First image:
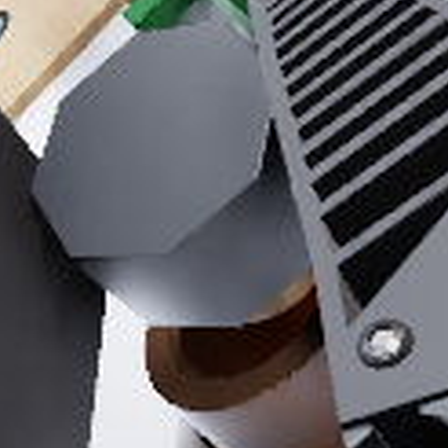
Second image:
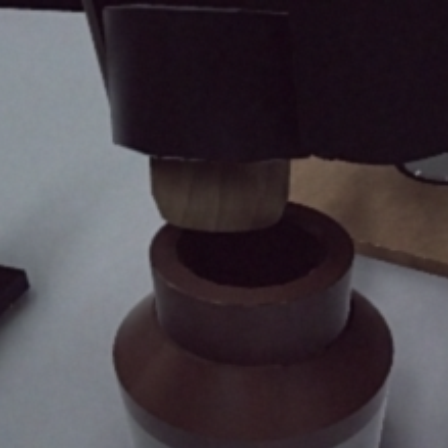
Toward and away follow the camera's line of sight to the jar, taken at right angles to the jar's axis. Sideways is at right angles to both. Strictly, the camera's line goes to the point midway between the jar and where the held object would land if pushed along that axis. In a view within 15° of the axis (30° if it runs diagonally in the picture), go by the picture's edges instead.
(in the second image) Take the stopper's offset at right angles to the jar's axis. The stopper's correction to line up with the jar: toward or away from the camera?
Toward
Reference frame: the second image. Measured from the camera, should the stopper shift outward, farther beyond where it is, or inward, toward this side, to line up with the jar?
Inward
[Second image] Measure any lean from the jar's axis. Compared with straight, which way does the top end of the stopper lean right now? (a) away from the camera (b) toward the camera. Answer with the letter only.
a
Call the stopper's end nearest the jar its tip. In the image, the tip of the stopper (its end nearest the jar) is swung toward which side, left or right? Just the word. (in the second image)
left
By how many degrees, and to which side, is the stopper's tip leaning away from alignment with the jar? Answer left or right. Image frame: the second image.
3 degrees, left
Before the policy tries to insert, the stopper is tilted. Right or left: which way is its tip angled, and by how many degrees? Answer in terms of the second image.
Left, 3 degrees
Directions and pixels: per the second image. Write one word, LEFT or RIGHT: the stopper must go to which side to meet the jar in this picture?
RIGHT
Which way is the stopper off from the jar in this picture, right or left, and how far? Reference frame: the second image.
Left, 5 mm
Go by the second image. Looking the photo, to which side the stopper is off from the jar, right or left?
Left
